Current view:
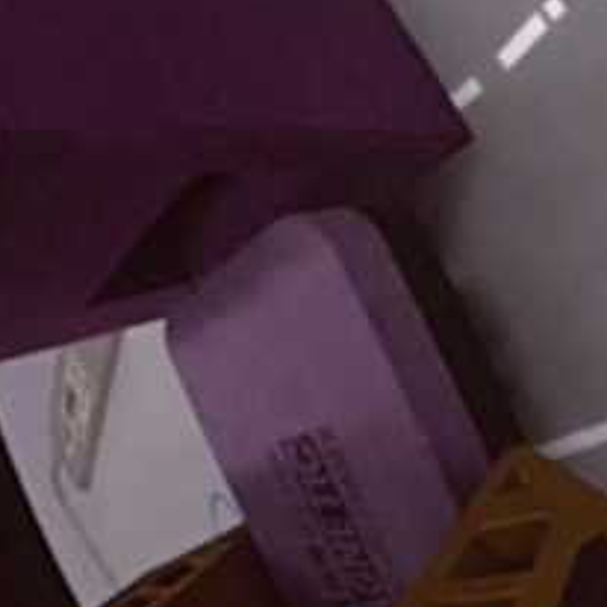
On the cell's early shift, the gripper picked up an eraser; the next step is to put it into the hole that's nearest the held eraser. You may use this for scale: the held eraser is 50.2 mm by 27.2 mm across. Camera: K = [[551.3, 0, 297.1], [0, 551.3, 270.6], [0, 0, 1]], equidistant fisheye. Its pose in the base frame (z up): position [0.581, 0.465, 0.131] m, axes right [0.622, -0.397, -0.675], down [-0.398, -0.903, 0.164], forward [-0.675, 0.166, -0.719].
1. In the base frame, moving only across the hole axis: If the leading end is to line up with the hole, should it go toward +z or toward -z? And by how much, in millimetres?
+z, 10 mm

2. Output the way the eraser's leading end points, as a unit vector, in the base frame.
[-0.03, 1.00, 0.01]

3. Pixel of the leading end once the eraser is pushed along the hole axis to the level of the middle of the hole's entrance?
(251, 217)

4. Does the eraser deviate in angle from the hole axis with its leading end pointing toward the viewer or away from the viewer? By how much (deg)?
0°

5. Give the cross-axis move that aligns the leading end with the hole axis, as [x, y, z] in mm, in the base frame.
[-7.6, -0.2, 9.9]

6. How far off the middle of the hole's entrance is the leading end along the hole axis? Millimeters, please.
7 mm

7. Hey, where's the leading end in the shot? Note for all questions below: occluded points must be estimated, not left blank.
(267, 251)

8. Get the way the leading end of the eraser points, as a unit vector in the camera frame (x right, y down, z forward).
[-0.42, -0.89, 0.18]

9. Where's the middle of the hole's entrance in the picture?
(191, 242)

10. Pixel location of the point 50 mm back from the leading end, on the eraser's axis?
(382, 493)
